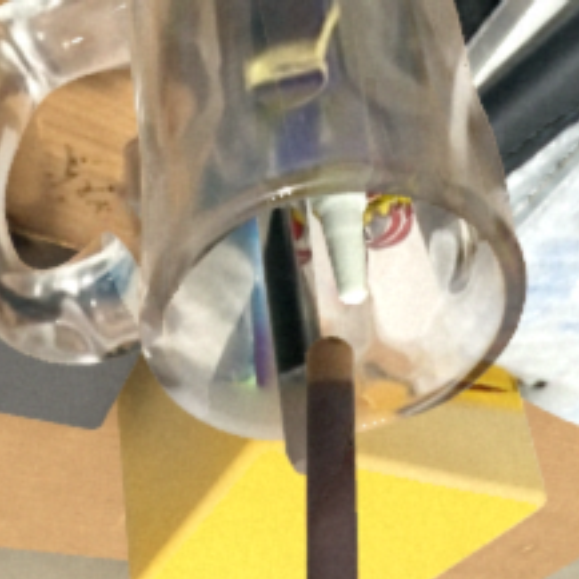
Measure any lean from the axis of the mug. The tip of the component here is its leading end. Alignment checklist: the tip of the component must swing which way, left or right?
left

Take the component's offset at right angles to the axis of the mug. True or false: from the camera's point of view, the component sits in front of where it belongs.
True

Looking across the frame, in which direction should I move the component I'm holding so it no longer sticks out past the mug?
To the right.

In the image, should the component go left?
No
